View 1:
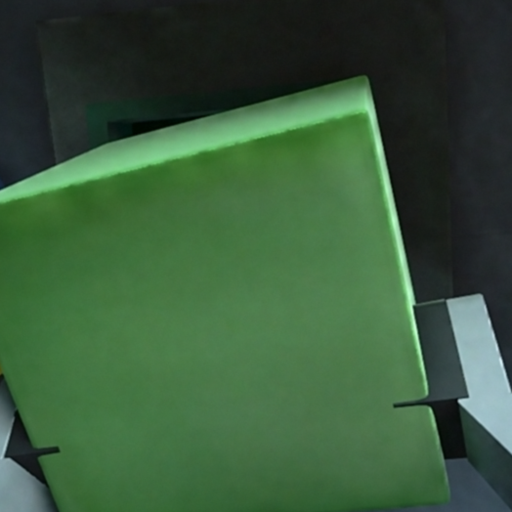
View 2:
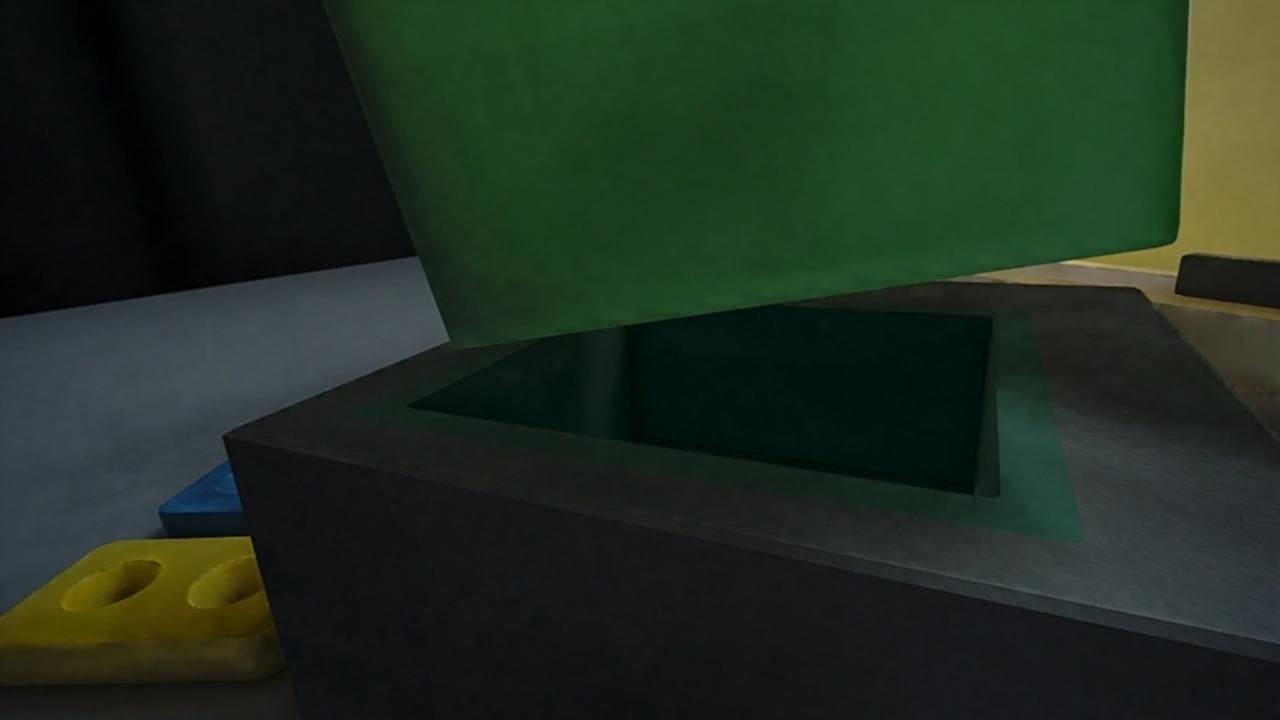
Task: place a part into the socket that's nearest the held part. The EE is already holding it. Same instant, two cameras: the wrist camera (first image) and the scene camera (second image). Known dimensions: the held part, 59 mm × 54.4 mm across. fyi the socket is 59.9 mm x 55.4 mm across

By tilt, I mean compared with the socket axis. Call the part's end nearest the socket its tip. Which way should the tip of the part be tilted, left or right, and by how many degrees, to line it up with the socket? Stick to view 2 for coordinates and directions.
Left, 10 degrees

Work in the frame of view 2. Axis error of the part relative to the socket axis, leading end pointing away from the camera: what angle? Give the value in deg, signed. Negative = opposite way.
5

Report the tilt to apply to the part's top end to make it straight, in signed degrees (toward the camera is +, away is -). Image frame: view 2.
-5°

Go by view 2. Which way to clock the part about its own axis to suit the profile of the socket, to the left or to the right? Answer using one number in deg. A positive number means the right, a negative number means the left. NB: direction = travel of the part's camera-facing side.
-9

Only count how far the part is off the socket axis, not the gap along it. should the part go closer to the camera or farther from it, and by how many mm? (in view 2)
farther from the camera, 1.7 mm
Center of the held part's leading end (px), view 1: (260, 231)
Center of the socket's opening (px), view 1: (238, 223)
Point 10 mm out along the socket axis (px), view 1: (236, 228)
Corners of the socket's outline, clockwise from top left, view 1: (106, 120), (354, 97), (366, 322), (132, 337)
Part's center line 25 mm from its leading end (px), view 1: (240, 269)
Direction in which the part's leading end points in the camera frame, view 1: [0.19, -0.32, 0.93]
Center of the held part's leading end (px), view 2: (778, 230)
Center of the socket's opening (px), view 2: (733, 356)
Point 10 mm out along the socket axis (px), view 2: (732, 279)
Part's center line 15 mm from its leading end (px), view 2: (755, 97)
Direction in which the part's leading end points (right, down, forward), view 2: [0.24, 0.90, 0.35]
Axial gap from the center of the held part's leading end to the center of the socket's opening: 16.1 mm
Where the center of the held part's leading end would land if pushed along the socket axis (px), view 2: (778, 359)
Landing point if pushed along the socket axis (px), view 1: (261, 221)

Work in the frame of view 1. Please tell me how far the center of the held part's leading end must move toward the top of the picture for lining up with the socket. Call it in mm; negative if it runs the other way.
-0.5

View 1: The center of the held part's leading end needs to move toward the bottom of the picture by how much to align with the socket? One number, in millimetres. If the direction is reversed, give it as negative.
0.5
